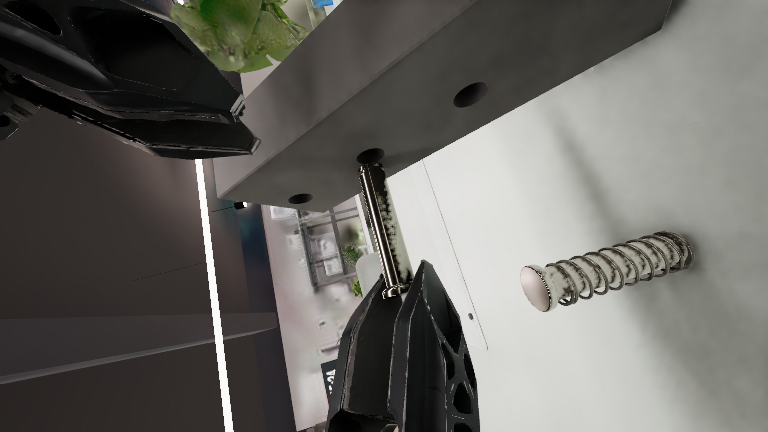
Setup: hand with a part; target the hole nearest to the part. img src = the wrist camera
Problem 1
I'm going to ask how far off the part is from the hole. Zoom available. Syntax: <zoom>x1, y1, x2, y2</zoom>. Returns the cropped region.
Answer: <zoom>280, 90, 440, 250</zoom>
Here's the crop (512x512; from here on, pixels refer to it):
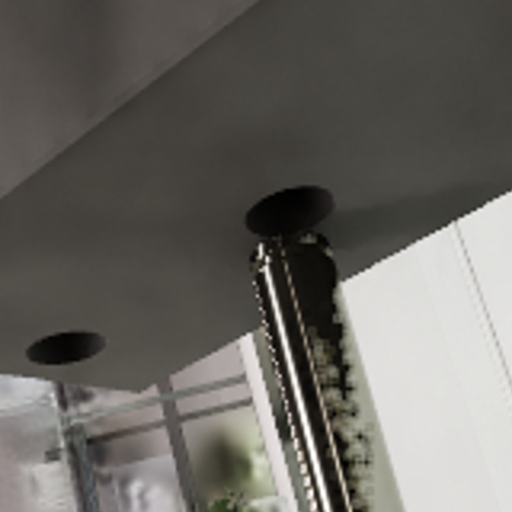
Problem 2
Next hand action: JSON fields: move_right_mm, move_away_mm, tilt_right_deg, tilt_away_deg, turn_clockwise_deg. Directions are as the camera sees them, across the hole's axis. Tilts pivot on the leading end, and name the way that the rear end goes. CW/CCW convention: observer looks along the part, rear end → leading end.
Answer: {"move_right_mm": 1.8, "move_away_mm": -8.1, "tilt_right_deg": 1, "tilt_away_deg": 2, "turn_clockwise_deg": 0}
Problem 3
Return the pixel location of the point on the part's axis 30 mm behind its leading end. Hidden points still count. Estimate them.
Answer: x=340, y=444
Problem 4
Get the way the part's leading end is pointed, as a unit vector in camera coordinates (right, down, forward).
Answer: [-0.25, -0.92, 0.30]
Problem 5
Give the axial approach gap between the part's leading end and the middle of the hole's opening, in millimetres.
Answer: 1 mm
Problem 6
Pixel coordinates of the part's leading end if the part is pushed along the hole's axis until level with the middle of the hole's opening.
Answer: x=285, y=241
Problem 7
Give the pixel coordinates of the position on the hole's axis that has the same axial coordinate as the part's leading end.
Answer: x=293, y=222
